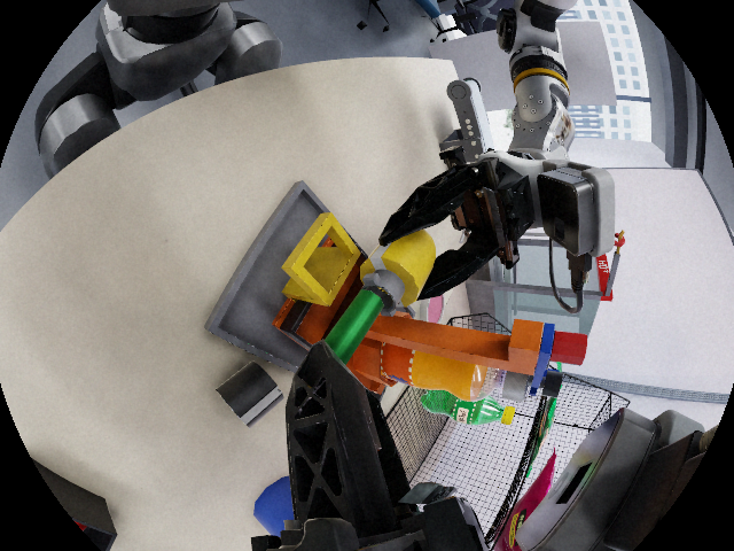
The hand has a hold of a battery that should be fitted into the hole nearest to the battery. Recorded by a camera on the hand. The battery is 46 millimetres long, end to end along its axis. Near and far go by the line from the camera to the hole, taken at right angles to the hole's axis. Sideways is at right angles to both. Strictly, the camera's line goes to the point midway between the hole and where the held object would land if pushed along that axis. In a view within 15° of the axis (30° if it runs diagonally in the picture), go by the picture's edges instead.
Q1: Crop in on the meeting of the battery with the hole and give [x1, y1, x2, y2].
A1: [320, 250, 440, 370]
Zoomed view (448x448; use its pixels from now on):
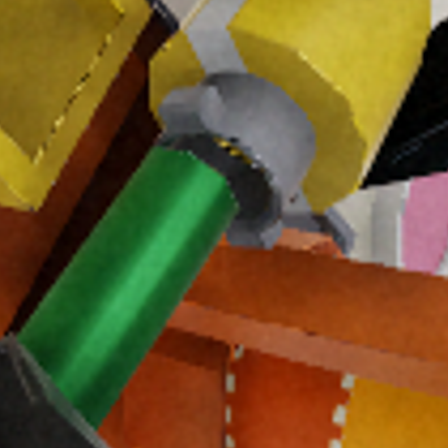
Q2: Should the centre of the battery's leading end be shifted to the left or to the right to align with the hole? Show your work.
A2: Leading end at (193, 182), hole at (215, 183)
Gap along the axis ≈ 1.9 mm
Pushed straight in, it lands at (199, 172)
Its miss has a component of 19.0 px to the left
Scale that way ≈ 7.39 px/mm
Offset = 19.0 / 7.39 = 2.6 mm
Final answer: right
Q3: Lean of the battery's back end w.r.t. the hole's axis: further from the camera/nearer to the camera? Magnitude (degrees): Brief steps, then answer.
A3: Leading end at (193, 182)
30 mm back along its center line: (70, 362)
If it were straight, that would be at (76, 351)
The difference has a component of 14.5 px further from the camera
At about 3.38 px/mm, that's 14.5 / 3.38 = 4.3 mm
Its back end leans asin(4.3 / 30) = 8° that way, so its leading end points nearer to the camera
Final answer: 8° further
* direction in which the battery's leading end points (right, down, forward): [0.51, -0.69, 0.52]
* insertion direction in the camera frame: [0.47, -0.61, 0.64]
